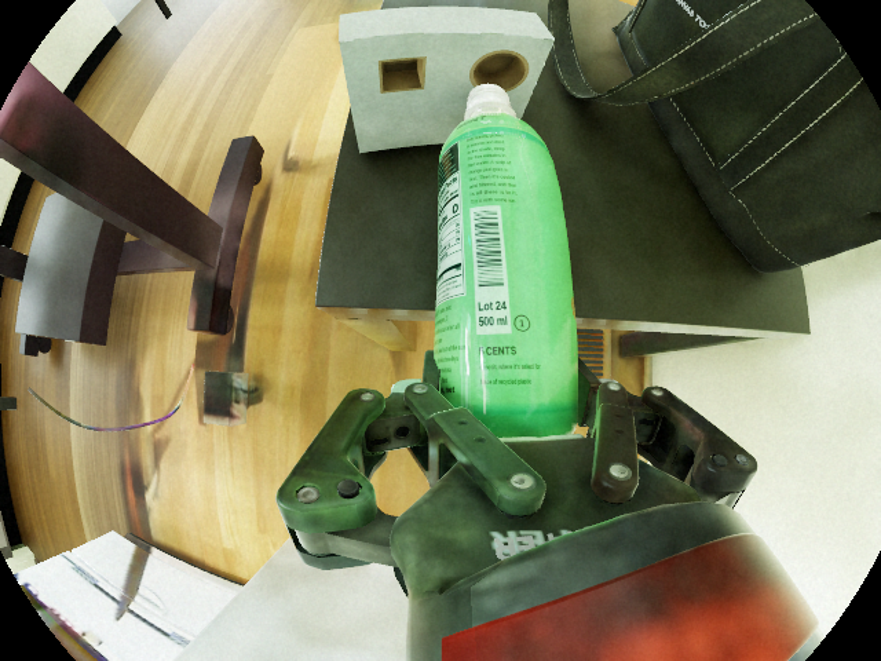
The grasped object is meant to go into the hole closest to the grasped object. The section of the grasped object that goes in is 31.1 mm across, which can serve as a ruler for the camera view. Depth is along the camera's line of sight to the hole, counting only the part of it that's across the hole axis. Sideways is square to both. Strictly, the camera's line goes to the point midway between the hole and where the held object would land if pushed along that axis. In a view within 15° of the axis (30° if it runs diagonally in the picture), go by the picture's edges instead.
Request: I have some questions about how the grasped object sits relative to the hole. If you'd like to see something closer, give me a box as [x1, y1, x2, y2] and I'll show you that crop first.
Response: [290, 0, 560, 270]
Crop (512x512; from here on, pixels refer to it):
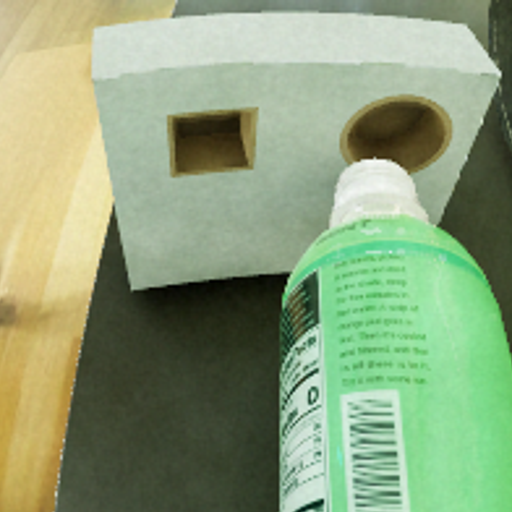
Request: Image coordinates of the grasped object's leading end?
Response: [374, 184]
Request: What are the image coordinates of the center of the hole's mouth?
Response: [397, 138]
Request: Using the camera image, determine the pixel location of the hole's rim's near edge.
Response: [383, 104]
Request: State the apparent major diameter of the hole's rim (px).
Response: 100
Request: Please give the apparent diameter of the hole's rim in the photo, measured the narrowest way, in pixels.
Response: 70
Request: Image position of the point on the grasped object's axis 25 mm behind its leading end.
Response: [379, 231]
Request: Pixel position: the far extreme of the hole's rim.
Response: [408, 169]
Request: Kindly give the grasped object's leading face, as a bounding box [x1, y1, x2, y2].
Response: [338, 158, 410, 208]
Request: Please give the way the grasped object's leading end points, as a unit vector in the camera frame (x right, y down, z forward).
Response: [0.01, -0.98, 0.17]
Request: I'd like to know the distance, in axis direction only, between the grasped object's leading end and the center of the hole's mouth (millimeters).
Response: 11.6
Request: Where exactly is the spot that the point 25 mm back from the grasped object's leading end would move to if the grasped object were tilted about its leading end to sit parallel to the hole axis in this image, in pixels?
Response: [392, 233]
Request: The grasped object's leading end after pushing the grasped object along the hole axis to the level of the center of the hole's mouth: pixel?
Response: [366, 164]
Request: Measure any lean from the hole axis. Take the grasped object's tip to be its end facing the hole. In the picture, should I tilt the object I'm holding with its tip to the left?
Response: Yes
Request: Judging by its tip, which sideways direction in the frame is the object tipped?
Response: Right
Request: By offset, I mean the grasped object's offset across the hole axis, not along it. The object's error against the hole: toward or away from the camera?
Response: Away
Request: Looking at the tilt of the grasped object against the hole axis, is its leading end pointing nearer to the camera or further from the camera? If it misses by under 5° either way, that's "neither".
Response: Further
